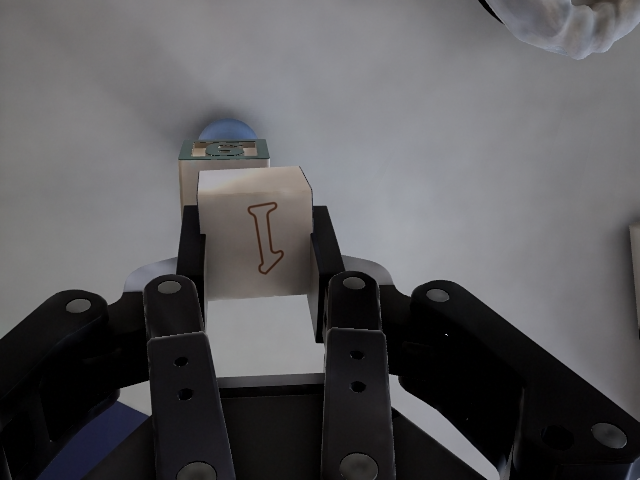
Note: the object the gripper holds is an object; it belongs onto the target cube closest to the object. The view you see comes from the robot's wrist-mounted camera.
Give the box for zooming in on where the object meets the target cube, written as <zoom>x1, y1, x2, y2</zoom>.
<zoom>140, 100, 390, 350</zoom>
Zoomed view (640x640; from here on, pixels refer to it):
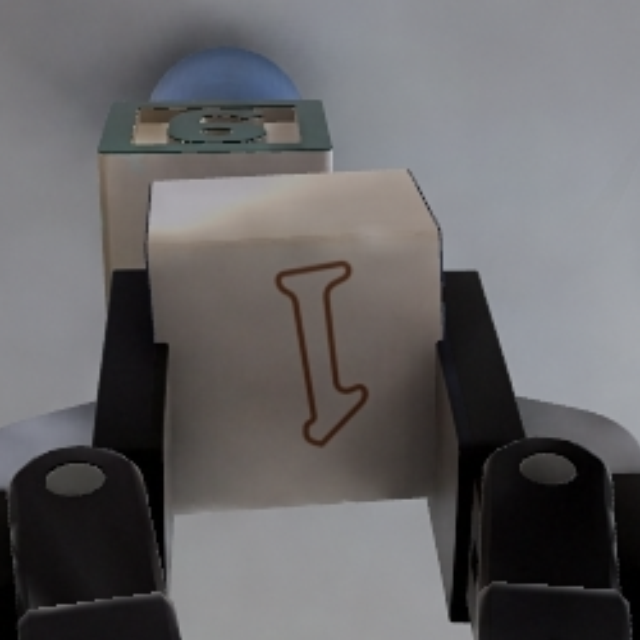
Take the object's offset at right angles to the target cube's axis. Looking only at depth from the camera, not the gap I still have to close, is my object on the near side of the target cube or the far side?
It's on the near side.
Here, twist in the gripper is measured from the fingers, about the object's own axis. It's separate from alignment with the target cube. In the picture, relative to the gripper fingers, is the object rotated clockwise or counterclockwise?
It's rotated counterclockwise.
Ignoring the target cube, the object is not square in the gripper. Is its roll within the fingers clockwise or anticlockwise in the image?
Anticlockwise
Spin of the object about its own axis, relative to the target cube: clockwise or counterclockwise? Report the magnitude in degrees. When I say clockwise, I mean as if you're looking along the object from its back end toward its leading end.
counterclockwise, 2°
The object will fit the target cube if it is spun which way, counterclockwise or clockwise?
clockwise
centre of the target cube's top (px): [218, 264]
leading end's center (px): [287, 294]
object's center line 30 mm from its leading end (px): [296, 377]
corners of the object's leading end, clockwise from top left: [150, 179], [409, 166], [416, 403], [170, 419]
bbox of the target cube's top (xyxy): [95, 148, 335, 378]
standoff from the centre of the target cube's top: 16.1 mm
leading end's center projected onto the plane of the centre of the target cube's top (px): [284, 257]
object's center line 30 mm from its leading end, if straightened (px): [294, 381]
